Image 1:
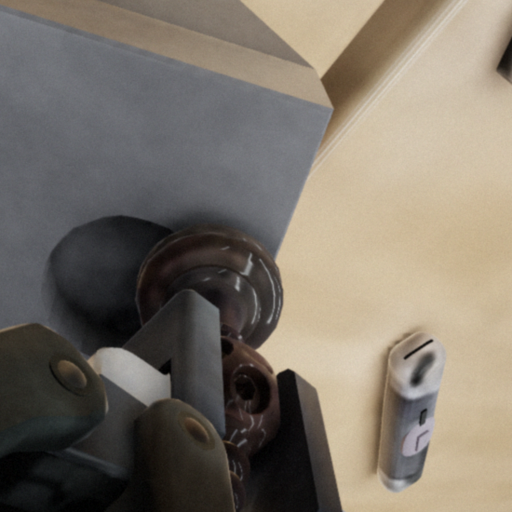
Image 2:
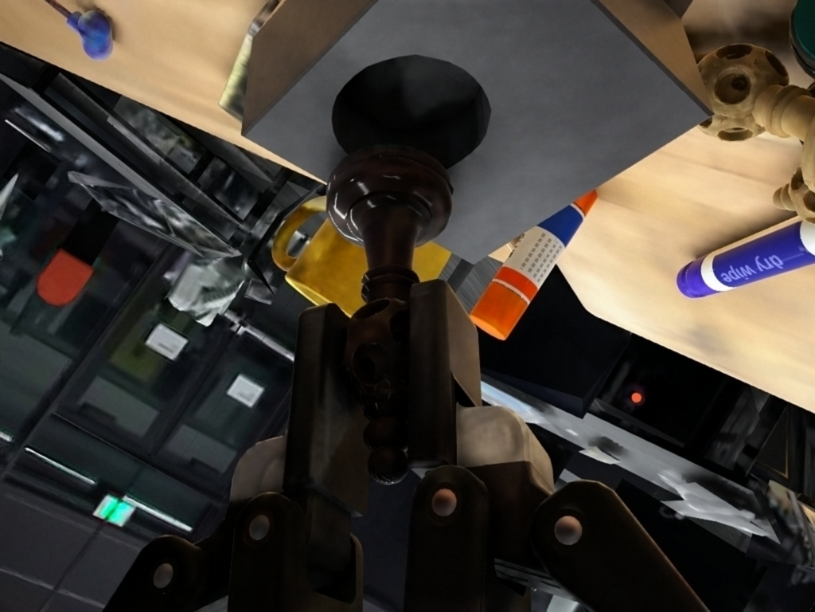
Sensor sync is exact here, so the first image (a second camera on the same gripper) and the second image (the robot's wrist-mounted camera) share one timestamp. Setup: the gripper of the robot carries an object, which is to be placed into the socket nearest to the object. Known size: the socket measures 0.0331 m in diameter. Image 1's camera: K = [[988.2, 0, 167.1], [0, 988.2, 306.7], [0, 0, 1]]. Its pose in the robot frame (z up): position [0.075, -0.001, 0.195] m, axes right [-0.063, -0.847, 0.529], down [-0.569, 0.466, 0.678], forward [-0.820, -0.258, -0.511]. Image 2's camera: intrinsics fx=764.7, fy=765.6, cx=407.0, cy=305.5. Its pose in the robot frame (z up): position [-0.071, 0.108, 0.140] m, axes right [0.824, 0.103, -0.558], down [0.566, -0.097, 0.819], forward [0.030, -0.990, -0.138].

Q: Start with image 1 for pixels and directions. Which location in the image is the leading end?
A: (208, 286)
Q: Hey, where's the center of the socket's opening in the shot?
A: (122, 292)
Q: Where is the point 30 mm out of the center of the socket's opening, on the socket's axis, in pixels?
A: (110, 366)
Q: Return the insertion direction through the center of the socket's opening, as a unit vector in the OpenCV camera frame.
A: [0.03, -0.44, 0.90]
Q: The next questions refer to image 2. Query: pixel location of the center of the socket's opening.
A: (410, 120)
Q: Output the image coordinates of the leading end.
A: (389, 186)
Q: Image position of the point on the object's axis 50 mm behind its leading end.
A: (391, 384)
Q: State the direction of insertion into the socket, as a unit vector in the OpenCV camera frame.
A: [-0.03, -0.84, 0.55]
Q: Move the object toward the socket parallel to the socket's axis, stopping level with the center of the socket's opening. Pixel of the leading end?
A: (389, 177)
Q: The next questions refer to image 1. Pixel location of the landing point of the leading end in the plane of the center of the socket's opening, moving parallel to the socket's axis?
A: (208, 280)
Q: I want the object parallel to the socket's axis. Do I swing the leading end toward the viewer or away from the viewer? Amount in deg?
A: away, 1°
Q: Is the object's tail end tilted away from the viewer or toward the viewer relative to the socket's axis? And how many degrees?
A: away, 1°
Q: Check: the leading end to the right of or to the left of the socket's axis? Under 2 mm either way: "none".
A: right
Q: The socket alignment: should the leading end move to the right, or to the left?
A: left
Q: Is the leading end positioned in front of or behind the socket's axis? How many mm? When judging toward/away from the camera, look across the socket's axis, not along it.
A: in front, 4.1 mm
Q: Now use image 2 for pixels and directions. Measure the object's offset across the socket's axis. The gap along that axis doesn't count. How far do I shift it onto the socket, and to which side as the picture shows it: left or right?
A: 5.2 mm to the right
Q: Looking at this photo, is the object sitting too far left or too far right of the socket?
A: It's sitting too far left.
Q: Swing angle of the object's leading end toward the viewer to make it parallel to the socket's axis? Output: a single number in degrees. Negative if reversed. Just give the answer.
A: 1
